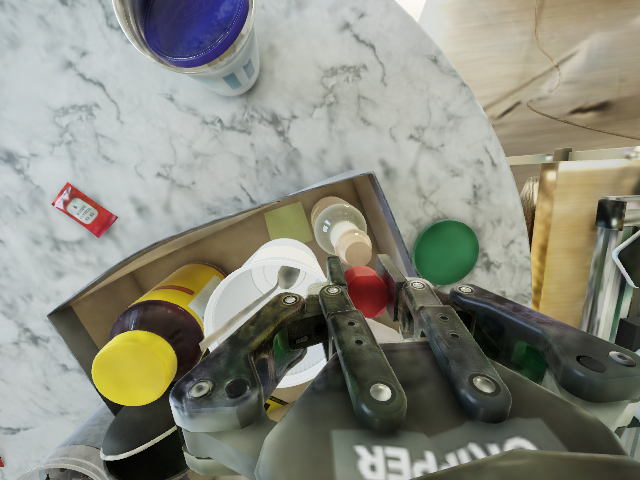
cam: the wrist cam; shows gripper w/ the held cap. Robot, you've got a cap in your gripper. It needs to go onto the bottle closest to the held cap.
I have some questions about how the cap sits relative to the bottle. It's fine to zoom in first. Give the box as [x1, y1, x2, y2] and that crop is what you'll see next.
[300, 220, 400, 320]
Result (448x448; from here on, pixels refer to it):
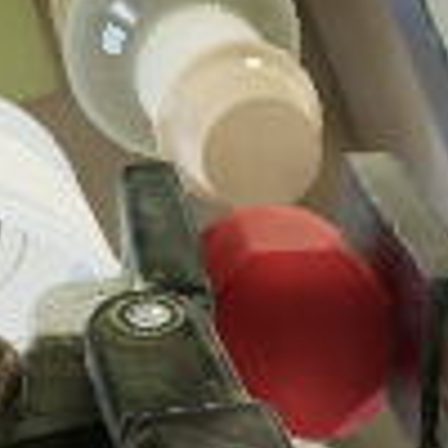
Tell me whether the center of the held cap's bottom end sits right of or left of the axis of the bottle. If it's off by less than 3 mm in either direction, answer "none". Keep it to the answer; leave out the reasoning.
Left
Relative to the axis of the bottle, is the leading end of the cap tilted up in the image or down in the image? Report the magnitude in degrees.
Up, 1°
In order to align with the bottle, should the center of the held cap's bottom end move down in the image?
No
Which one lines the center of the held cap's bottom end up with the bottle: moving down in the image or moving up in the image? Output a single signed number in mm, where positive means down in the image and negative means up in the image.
-10.0
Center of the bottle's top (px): (261, 155)
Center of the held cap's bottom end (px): (267, 295)
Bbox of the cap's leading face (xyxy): [172, 203, 361, 383]
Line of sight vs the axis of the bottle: 19°
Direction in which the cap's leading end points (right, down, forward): [-0.06, -0.23, 0.97]
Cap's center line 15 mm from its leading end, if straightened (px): (294, 344)
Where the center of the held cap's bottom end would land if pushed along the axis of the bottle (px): (228, 222)
